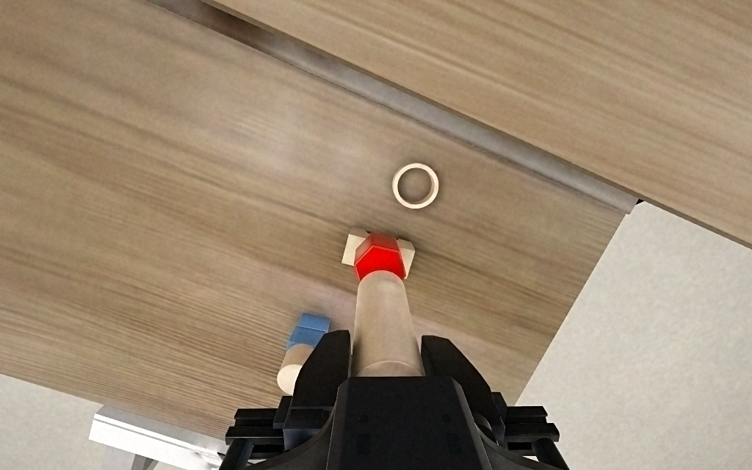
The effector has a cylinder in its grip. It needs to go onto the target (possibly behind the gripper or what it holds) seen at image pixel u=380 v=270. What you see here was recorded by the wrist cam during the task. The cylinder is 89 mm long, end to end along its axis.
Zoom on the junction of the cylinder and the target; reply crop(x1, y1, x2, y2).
crop(270, 160, 500, 390)
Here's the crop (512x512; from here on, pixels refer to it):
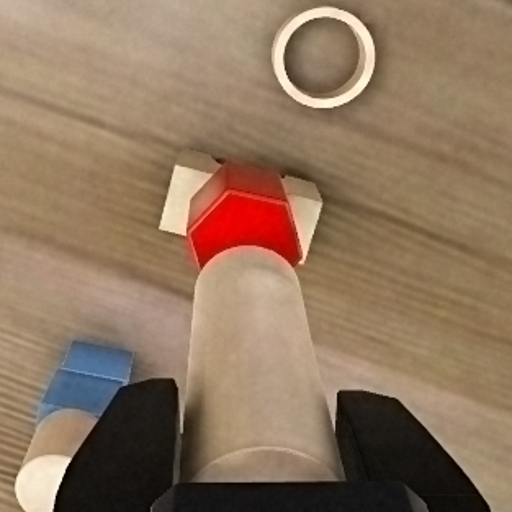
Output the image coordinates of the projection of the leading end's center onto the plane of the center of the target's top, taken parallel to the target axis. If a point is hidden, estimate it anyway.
x=243, y=234
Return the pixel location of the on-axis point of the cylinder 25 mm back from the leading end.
x=251, y=336
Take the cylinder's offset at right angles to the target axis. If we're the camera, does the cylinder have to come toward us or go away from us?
away from us
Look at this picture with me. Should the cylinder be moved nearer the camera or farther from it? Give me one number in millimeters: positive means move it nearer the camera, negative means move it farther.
-4.3 mm
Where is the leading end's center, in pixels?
x=247, y=292
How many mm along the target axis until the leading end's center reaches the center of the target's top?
47.5 mm
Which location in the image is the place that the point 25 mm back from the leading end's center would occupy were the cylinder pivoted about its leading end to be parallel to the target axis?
x=250, y=335
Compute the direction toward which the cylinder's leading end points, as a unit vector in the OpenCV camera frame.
[-0.02, -0.26, 0.96]
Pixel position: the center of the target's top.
x=245, y=245
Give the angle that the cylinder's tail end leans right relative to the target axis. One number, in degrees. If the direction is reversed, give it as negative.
0
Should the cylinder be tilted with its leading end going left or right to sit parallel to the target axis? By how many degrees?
0 deg
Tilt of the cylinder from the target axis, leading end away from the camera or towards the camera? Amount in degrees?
0 deg
